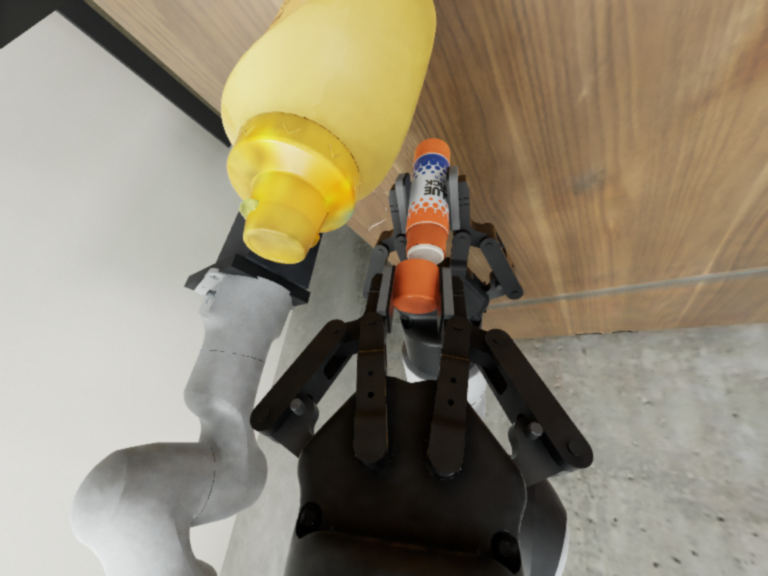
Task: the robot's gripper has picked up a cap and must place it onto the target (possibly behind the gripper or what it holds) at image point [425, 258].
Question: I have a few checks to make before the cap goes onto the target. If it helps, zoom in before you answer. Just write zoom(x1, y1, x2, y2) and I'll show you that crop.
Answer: zoom(370, 210, 480, 320)
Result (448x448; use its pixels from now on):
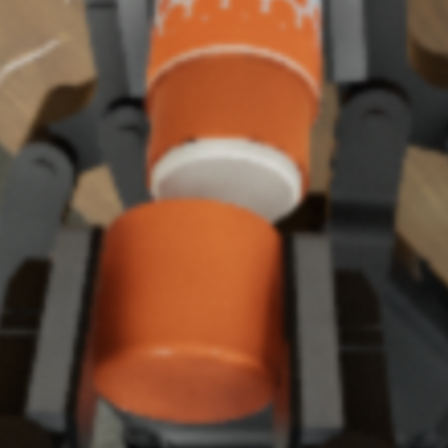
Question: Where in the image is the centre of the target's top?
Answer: (225, 196)
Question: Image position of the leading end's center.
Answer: (192, 245)
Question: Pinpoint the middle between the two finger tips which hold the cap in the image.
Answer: (188, 299)
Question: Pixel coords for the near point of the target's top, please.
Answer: (229, 153)
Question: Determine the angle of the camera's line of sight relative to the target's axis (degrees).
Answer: 57.2°
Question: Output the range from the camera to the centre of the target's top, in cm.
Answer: 17.4 cm
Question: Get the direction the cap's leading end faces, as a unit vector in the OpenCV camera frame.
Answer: [0.10, -0.89, 0.43]
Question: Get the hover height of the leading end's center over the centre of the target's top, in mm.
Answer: 6.2 mm
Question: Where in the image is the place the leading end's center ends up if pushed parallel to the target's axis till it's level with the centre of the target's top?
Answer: (194, 211)
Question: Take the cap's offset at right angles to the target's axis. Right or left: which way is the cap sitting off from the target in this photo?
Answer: left
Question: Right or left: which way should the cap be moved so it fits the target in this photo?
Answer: right
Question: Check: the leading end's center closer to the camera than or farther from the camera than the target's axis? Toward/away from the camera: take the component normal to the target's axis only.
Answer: Farther
